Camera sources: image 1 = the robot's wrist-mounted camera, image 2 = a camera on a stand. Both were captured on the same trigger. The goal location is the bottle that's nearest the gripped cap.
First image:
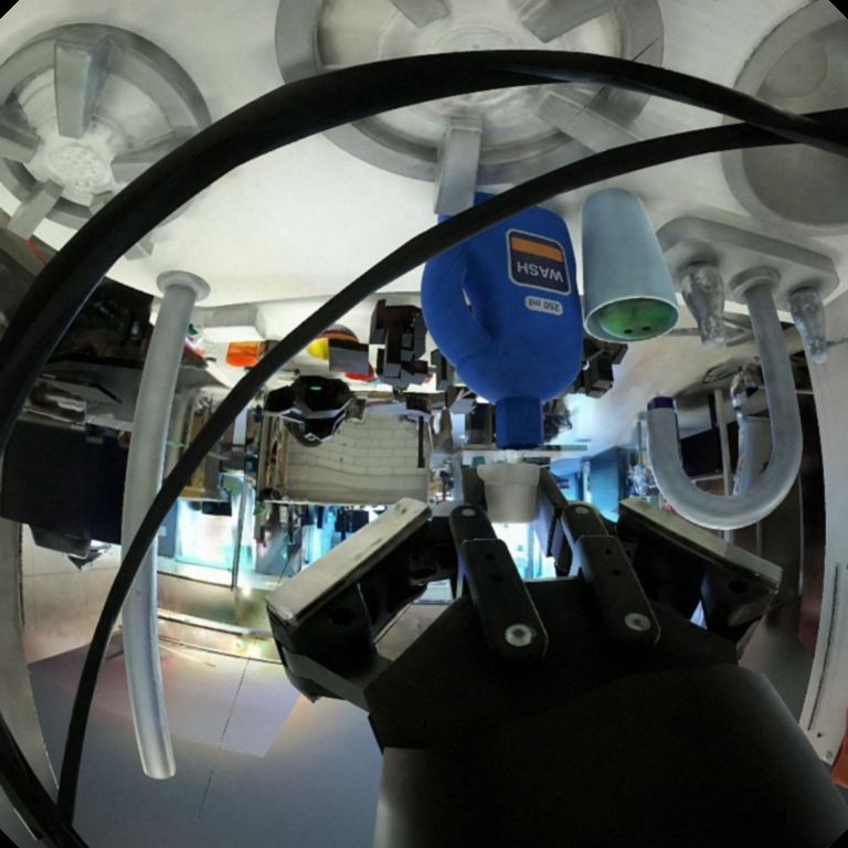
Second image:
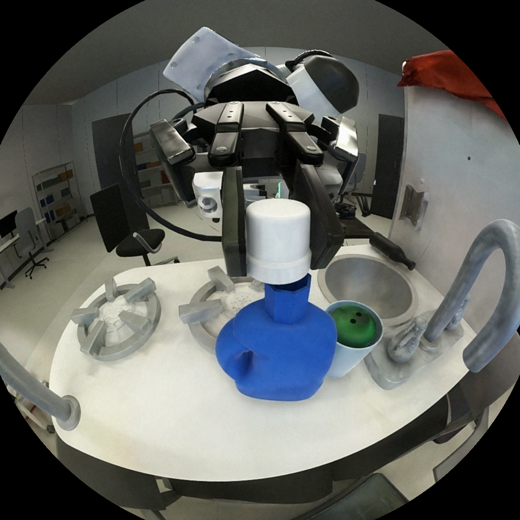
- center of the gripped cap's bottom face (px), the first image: (508,466)
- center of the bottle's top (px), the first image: (520,446)
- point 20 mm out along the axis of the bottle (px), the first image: (520,495)
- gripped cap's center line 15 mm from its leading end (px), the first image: (507,503)
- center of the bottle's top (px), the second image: (288,277)
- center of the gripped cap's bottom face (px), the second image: (277,263)
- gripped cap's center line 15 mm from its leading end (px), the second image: (277,228)
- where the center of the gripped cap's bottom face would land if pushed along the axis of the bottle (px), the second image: (276,279)
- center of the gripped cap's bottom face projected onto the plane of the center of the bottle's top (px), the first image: (508,446)

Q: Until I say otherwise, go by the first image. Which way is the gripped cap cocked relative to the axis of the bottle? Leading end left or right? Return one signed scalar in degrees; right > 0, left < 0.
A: 1
